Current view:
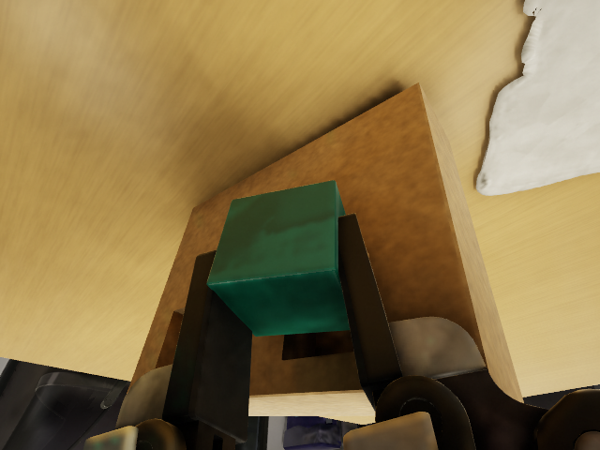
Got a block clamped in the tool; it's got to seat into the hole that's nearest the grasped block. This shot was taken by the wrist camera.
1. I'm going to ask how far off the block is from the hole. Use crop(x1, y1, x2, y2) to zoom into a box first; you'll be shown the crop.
crop(140, 140, 400, 400)
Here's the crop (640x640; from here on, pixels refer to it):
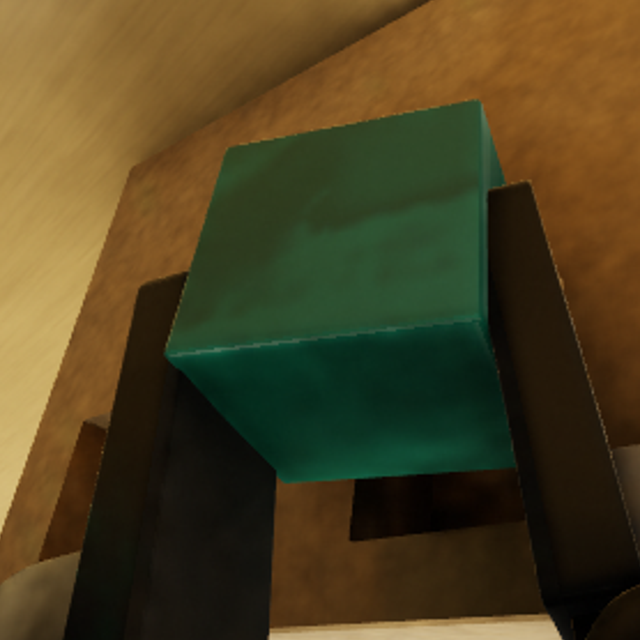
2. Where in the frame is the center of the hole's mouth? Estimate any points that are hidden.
(455, 408)
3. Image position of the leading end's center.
(413, 366)
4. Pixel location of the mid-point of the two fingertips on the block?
(365, 285)
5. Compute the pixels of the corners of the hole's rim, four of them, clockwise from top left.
(371, 333), (562, 276), (573, 514), (348, 542)
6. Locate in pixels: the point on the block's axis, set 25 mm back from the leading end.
(340, 232)
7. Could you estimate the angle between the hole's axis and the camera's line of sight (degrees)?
41°
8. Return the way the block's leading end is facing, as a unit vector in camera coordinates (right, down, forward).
[0.30, 0.66, 0.69]
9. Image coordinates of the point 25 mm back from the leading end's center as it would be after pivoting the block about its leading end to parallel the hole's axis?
(263, 268)
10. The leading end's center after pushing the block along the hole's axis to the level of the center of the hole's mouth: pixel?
(447, 389)
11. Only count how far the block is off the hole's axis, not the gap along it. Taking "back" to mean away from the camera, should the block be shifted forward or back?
forward
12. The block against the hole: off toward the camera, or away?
away
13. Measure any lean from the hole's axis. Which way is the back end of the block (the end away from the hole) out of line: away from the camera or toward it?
Toward it
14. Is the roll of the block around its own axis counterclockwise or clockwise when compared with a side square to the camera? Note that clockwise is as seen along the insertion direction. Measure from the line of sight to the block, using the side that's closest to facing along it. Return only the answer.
Clockwise
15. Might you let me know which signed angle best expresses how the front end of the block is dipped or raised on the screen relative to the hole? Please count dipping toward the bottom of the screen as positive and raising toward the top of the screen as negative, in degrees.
+16°
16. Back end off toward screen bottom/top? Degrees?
Toward screen top, 16°
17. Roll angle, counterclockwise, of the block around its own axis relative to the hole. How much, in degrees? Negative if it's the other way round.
3
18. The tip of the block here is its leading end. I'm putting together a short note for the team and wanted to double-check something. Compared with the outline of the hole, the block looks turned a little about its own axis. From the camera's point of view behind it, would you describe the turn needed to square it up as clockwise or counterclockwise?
Clockwise
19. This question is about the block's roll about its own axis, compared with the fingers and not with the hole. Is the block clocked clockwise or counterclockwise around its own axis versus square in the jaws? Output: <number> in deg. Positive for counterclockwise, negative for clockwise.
-8
